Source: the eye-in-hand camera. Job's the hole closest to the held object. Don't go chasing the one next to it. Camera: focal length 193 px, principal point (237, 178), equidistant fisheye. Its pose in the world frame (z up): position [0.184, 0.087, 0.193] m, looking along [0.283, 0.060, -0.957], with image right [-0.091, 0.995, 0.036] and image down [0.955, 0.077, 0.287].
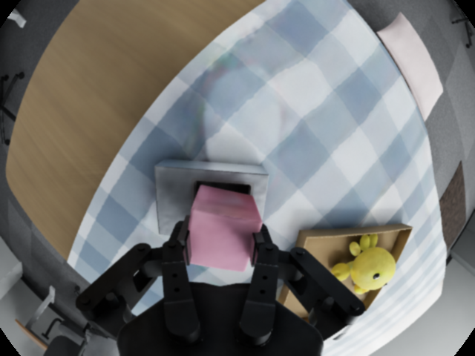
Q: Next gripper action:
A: Twist the held object 9 degrees counterclockwise, as seen from its tail end. Move the held object 1 mm left and 5 mm towards the camera. Then push it straight in.

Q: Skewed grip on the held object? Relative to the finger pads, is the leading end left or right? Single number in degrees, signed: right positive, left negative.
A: 0

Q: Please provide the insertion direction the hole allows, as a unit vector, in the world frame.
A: [0.00, 0.00, -1.00]

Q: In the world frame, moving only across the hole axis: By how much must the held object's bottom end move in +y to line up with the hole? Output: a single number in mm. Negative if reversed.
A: -1

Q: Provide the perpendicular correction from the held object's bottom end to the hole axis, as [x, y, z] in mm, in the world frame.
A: [-4.7, -1.0, 0.0]

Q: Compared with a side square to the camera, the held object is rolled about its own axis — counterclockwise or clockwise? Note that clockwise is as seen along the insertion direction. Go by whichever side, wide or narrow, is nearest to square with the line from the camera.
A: Clockwise

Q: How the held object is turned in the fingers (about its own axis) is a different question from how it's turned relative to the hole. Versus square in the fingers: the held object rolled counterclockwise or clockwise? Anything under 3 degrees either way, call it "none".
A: Clockwise

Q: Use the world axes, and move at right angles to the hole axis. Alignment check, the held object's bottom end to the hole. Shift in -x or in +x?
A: -x

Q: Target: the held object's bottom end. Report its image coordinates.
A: (221, 213)

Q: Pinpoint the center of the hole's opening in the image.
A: (220, 208)

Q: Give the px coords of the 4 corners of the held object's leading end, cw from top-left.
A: (200, 183), (253, 195), (240, 239), (192, 229)

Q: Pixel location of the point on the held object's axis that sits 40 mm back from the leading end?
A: (220, 237)

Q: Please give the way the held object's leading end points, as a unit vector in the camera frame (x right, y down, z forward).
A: [-0.06, -0.28, 0.96]

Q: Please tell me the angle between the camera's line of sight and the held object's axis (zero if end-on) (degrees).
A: 27 degrees

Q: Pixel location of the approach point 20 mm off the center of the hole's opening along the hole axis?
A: (219, 219)

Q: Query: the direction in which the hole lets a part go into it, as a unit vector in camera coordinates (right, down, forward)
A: [-0.04, -0.29, 0.96]

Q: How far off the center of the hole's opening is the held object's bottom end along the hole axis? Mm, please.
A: 1 mm

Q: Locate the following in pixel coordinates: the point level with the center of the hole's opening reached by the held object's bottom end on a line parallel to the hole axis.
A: (221, 213)

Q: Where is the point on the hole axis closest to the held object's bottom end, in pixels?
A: (220, 209)

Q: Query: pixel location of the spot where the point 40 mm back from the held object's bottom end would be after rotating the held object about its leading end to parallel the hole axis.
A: (219, 237)

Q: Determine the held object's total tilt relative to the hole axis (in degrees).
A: 1 degree
